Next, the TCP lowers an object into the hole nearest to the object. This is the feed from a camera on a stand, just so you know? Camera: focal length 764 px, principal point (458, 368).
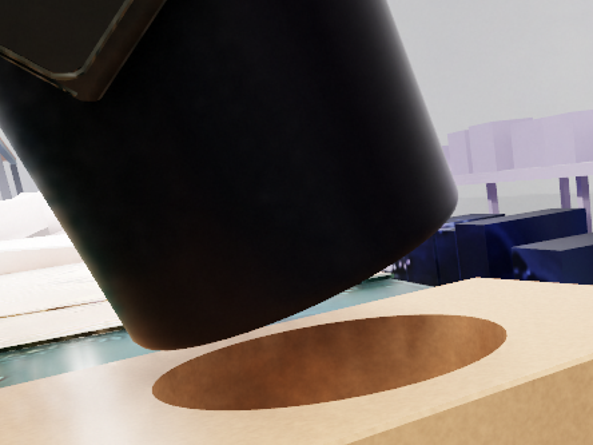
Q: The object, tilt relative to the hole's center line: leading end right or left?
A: right

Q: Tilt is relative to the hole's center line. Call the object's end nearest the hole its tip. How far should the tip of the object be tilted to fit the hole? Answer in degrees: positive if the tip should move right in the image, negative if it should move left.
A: -16°

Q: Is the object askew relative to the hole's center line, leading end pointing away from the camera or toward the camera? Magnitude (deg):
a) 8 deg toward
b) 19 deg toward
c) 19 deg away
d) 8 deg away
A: d

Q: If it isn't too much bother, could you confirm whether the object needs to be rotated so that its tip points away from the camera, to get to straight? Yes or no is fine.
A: No

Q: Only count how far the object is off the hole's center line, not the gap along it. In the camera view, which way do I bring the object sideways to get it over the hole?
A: To the right

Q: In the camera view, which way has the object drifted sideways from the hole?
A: To the left

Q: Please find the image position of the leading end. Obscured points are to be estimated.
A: (298, 259)

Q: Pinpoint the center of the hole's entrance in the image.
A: (334, 353)

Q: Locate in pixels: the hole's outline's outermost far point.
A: (327, 323)

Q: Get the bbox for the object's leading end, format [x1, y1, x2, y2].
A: [133, 186, 460, 352]

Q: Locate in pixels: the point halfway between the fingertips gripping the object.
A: (255, 30)

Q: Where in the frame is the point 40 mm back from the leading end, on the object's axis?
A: (183, 25)

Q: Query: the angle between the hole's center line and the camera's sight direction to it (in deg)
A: 78 deg

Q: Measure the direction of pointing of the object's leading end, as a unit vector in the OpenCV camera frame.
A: [0.35, 0.84, 0.42]

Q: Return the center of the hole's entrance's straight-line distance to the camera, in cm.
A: 14.0 cm

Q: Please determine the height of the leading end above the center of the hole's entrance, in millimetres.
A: 17.3 mm

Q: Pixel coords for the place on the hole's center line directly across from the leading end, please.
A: (318, 257)

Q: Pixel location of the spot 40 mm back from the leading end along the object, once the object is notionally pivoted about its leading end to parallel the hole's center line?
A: (254, 13)

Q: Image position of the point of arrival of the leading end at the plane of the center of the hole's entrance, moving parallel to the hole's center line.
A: (314, 354)
